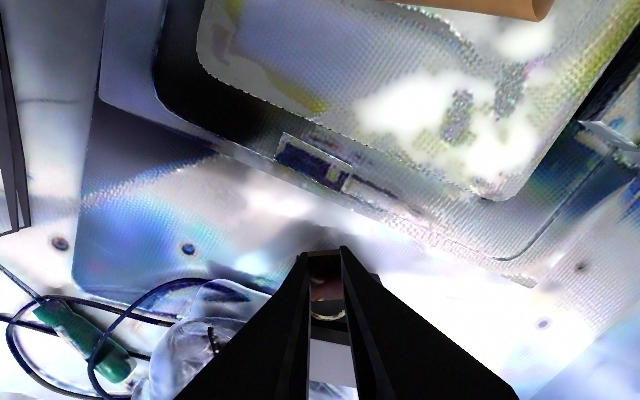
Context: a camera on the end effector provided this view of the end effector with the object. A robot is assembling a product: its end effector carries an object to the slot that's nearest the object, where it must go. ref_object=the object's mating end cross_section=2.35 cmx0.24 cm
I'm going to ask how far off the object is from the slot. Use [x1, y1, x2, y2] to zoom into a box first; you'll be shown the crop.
[290, 220, 430, 360]
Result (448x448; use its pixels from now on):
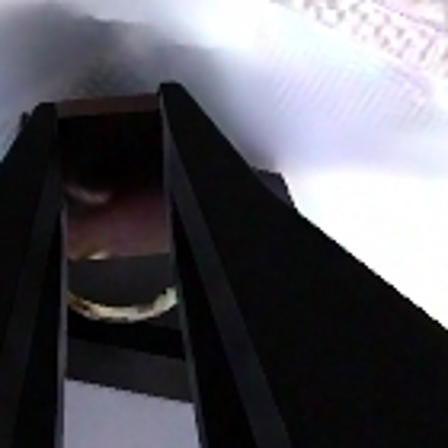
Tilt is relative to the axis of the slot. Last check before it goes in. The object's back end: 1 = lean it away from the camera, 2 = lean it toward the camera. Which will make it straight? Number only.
1
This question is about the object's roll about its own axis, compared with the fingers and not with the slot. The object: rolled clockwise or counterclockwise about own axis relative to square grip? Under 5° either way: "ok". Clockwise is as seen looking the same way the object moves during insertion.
ok
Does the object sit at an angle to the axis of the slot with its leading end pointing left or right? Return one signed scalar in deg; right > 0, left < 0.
16
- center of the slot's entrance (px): (119, 332)
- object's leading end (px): (125, 319)
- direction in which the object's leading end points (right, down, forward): [0.07, 0.88, 0.47]
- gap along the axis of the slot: 3.0 mm
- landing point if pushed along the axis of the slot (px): (119, 332)
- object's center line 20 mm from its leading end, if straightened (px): (162, 227)
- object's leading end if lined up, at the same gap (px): (124, 319)
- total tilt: 22°
